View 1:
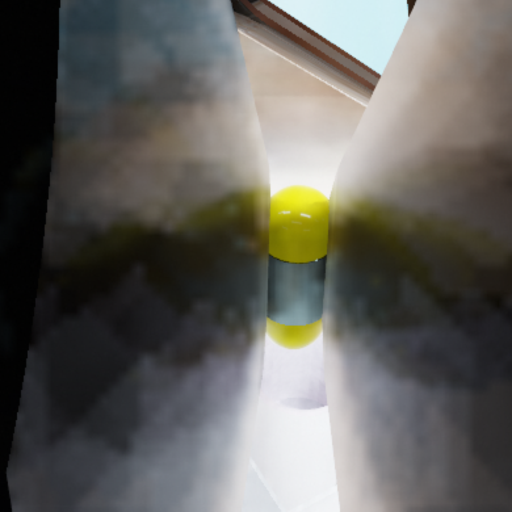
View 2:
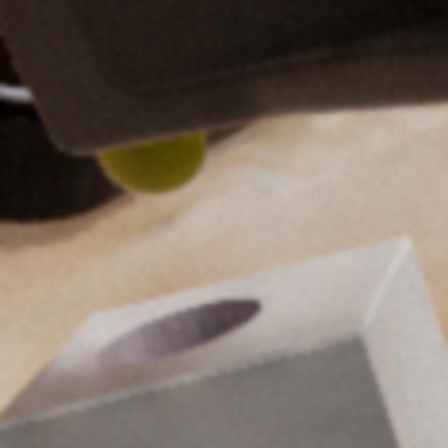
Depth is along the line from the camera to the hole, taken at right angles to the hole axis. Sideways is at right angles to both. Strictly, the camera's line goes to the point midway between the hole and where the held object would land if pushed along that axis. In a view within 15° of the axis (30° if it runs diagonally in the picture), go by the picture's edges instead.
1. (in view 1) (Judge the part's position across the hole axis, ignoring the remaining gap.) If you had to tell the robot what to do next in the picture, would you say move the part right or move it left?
I'd say move it right.
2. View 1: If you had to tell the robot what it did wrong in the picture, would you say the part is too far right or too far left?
I'd say it's too far left.
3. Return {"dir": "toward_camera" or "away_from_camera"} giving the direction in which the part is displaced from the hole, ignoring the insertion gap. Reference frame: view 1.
{"dir": "toward_camera"}
